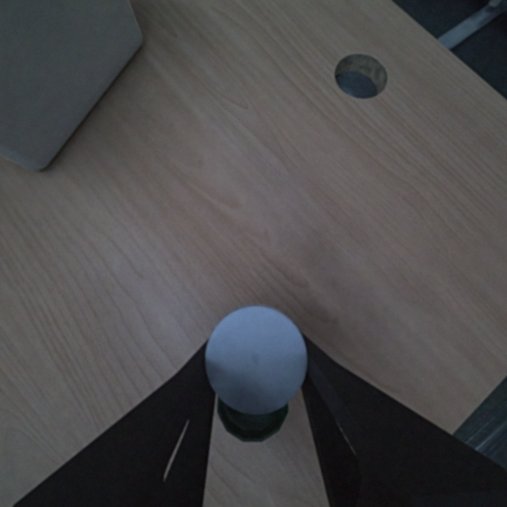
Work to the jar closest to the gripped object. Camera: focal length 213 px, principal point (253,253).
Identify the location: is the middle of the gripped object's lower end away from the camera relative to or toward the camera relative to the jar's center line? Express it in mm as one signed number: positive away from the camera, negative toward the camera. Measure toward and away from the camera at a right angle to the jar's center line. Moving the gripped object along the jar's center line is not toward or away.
-26.9
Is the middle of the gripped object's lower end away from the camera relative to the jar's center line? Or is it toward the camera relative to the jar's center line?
toward
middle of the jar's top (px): (252,402)
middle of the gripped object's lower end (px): (255,351)
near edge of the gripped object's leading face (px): (254,303)
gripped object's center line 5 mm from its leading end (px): (256,355)
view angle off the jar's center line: 26 deg
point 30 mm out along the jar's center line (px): (252,447)
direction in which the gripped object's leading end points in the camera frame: [0.00, 0.16, 0.99]
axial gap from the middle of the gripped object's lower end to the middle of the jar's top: 14.6 mm
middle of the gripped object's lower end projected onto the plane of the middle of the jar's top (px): (255,343)
